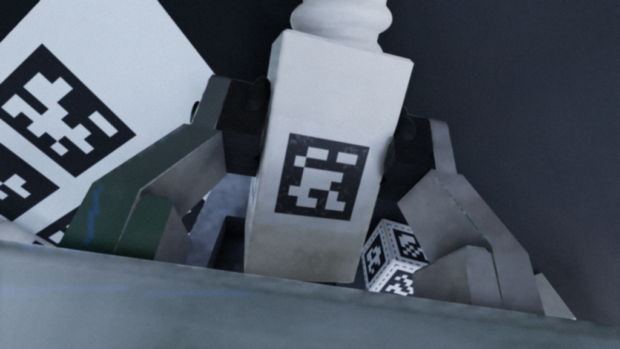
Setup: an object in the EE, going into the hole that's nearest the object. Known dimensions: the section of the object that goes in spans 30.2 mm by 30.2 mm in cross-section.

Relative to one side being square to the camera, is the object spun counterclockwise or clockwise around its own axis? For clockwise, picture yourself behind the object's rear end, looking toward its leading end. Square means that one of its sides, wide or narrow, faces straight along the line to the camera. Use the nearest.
counterclockwise
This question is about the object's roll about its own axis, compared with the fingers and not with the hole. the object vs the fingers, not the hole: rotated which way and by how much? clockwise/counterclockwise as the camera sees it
counterclockwise, 9°
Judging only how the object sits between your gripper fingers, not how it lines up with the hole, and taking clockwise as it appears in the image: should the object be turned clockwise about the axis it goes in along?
Yes
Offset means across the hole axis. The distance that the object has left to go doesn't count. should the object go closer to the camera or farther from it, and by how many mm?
farther from the camera, 2.2 mm
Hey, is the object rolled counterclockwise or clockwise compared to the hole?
counterclockwise
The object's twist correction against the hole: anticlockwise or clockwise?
The twist correction is clockwise.
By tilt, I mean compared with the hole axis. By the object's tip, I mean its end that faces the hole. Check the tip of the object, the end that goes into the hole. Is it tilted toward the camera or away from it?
Toward the camera
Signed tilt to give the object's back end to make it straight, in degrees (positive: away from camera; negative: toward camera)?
-18°
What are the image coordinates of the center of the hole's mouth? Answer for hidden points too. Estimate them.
(263, 256)
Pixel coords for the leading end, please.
(293, 251)
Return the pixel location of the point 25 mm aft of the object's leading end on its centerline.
(308, 175)
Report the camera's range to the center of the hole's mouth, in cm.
10.4 cm
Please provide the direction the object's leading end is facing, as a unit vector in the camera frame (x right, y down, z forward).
[-0.19, 0.94, 0.27]
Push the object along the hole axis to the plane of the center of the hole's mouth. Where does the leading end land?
(289, 267)
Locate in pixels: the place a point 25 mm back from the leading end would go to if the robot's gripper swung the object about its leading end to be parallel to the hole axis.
(309, 188)
